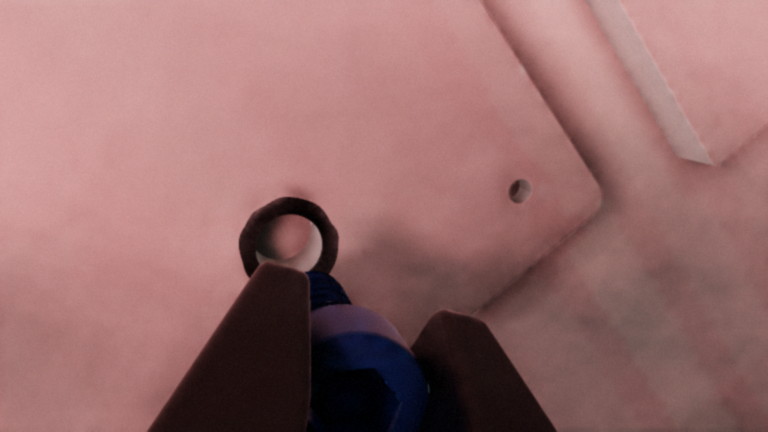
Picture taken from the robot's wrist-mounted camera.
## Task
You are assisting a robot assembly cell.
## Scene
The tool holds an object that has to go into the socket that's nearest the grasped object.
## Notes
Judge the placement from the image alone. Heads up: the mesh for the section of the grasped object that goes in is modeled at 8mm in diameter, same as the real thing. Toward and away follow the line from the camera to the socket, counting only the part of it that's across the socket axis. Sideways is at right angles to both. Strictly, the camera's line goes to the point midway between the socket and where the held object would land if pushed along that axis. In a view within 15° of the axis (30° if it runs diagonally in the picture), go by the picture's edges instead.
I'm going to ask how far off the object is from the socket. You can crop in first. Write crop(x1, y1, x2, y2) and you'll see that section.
crop(140, 142, 430, 432)
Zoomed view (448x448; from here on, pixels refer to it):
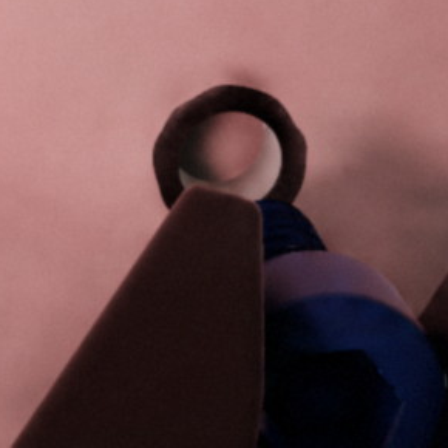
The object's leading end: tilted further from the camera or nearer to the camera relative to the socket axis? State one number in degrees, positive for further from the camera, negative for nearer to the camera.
2
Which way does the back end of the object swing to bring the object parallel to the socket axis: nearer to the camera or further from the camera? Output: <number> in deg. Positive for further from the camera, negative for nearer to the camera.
2
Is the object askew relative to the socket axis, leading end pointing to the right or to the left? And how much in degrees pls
right, 1°
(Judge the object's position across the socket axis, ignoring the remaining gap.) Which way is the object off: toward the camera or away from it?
Away from the camera, 2.3 mm.
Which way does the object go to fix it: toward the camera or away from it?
Toward the camera, 2.3 mm.
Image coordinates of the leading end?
(262, 250)
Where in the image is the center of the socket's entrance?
(230, 163)
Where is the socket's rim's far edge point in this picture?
(254, 207)
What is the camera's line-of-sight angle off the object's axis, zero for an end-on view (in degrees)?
19°
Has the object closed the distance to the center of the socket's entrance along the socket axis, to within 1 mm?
no
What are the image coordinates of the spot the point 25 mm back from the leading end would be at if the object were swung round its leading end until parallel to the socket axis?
(339, 401)
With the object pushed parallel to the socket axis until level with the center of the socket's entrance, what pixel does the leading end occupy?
(233, 191)
